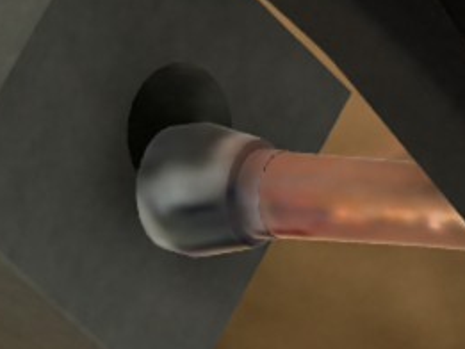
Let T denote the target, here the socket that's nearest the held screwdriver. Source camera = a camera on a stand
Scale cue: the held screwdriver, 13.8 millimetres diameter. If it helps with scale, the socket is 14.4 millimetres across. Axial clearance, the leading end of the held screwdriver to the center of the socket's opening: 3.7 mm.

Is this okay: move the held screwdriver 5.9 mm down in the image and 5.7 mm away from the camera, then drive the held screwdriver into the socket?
Not yet. That move goes the wrong way. Tilt the held screwdriver's tail end 14 degrees toward the camera, pivoting on its leading end. Shift the held screwdriver 5.9 mm up in the image and 5.7 mm away from the camera. Then guide it straight in.
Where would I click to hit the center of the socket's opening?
(180, 131)
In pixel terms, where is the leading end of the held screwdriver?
(158, 186)
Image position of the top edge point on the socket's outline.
(184, 61)
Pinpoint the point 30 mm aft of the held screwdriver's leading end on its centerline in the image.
(402, 202)
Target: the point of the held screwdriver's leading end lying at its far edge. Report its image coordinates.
(191, 188)
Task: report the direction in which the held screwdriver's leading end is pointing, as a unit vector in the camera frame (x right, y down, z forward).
[-0.86, -0.05, 0.50]
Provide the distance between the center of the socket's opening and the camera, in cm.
46.3 cm
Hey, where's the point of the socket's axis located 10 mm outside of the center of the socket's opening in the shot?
(243, 134)
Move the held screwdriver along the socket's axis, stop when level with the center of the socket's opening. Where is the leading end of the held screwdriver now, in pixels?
(135, 185)
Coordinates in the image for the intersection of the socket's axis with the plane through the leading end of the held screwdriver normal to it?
(203, 132)
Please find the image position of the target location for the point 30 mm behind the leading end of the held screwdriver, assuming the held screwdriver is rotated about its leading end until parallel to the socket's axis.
(356, 200)
